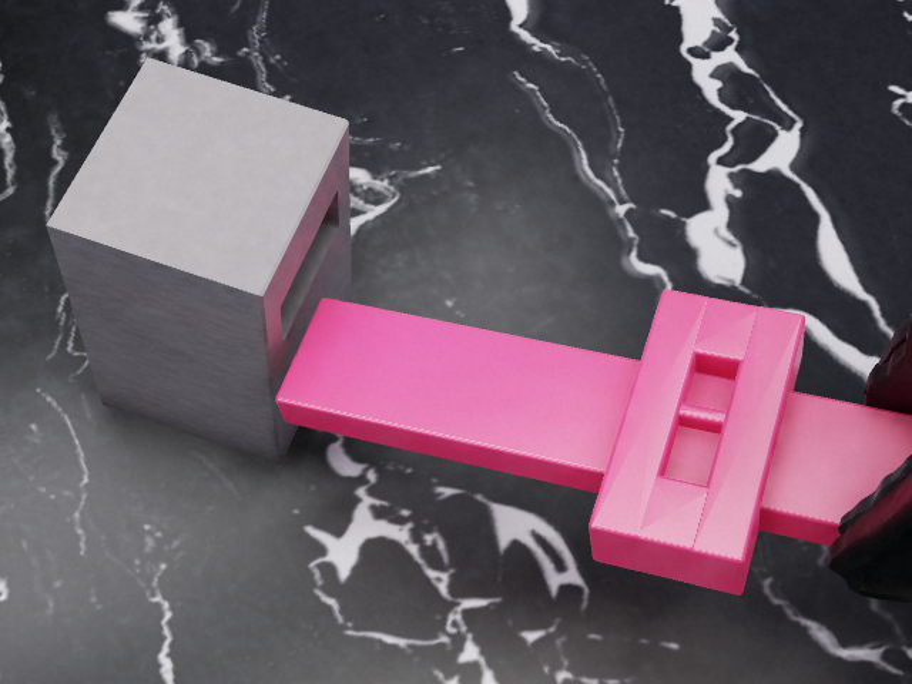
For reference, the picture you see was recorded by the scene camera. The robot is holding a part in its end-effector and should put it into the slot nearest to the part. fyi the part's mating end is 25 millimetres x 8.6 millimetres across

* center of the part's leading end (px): (302, 358)
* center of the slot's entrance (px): (310, 265)
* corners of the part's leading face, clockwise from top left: (321, 295), (329, 320), (283, 423), (273, 399)
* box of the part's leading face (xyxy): [273, 295, 329, 423]
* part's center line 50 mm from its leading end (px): (547, 411)
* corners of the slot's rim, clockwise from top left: (337, 188), (338, 226), (283, 342), (279, 307)
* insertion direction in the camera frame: [-0.94, -0.31, 0.13]
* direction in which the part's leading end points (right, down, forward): [-0.94, -0.19, 0.28]
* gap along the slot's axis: 0.0048 m
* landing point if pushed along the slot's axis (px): (280, 351)
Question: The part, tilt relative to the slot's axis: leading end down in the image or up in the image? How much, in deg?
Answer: down, 6 degrees
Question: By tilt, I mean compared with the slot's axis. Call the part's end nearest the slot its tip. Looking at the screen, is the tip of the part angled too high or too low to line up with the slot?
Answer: Too low
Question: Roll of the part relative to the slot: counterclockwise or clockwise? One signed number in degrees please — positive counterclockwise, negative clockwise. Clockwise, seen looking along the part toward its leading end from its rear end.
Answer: -1
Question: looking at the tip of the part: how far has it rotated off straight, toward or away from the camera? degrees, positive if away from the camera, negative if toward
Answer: +9°
